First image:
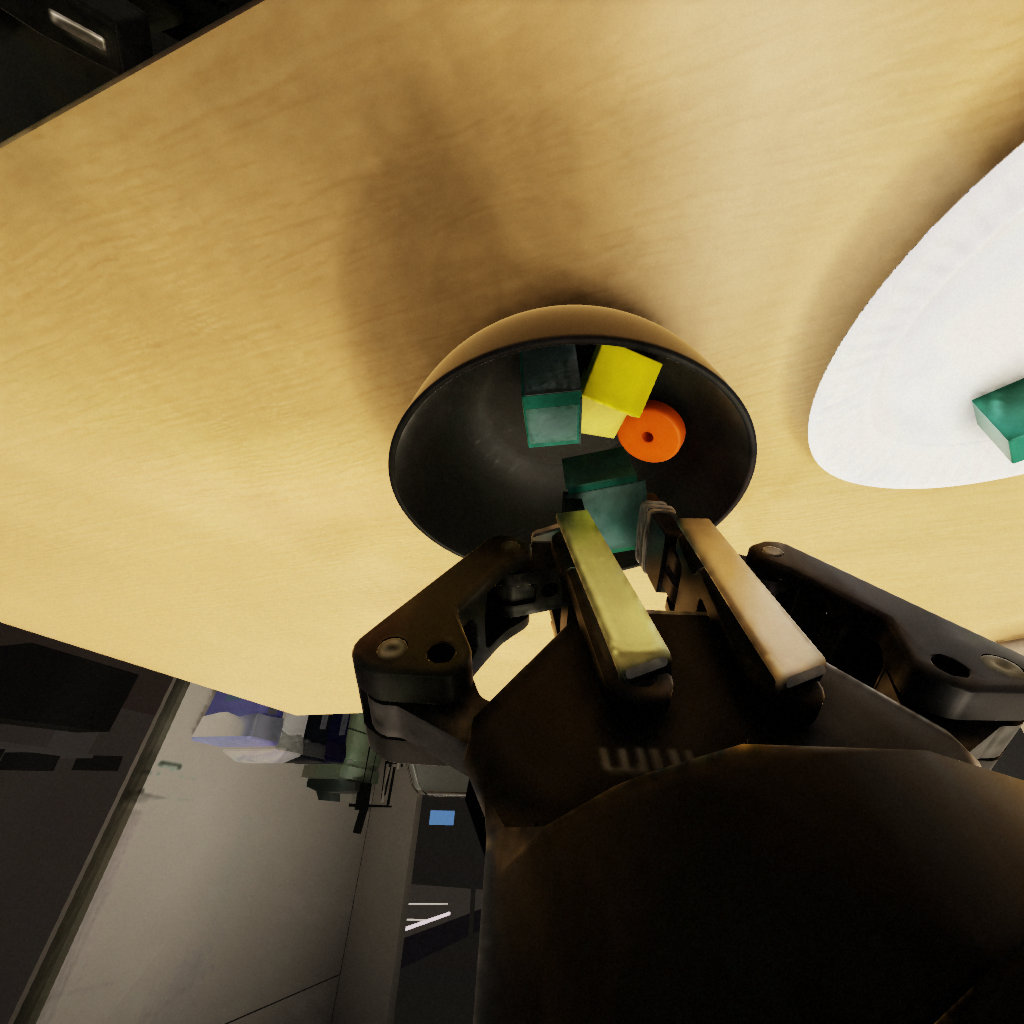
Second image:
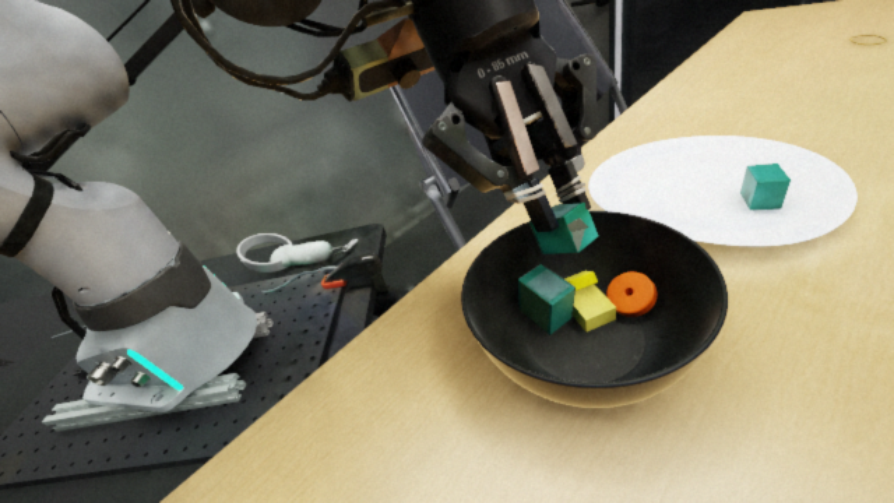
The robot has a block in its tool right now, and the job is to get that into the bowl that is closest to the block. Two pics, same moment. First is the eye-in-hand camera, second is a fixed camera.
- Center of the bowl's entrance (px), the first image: (565, 496)
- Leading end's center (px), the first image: (597, 487)
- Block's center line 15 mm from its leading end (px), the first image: (602, 503)
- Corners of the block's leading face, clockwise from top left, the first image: (561, 457), (623, 445), (631, 515), (574, 525)
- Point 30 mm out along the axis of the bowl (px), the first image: (568, 548)
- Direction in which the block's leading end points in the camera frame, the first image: [0.05, -0.49, 0.87]
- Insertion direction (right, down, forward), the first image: [0.03, -0.81, 0.59]
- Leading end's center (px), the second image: (570, 245)
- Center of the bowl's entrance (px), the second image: (578, 278)
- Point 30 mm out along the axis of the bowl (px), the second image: (576, 245)
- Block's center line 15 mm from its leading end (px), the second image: (563, 227)
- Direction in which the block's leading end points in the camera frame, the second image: [0.43, 0.88, 0.22]
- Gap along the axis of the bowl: 11.0 mm
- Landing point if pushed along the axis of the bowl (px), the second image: (571, 257)
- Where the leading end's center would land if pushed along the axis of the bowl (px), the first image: (595, 468)
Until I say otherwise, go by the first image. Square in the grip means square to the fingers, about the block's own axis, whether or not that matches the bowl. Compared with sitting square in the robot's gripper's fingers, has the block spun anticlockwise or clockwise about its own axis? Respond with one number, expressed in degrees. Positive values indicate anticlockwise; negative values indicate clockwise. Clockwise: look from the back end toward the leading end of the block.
+14
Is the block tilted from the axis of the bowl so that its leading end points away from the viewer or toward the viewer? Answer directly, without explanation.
Away
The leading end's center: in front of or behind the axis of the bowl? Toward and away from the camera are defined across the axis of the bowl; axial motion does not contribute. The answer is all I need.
In front
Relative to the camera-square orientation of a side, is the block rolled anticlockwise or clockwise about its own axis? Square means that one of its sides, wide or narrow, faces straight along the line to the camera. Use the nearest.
Clockwise
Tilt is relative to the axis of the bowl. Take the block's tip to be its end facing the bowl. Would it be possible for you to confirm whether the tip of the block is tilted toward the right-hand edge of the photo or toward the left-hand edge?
It is tilted toward the left-hand edge.
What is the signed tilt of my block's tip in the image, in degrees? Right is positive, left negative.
-3°
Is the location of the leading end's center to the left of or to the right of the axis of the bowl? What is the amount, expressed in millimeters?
Right, 15.3 mm
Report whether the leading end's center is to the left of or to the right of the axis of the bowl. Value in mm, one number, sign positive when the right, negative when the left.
+15.3
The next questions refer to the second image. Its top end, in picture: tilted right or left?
left
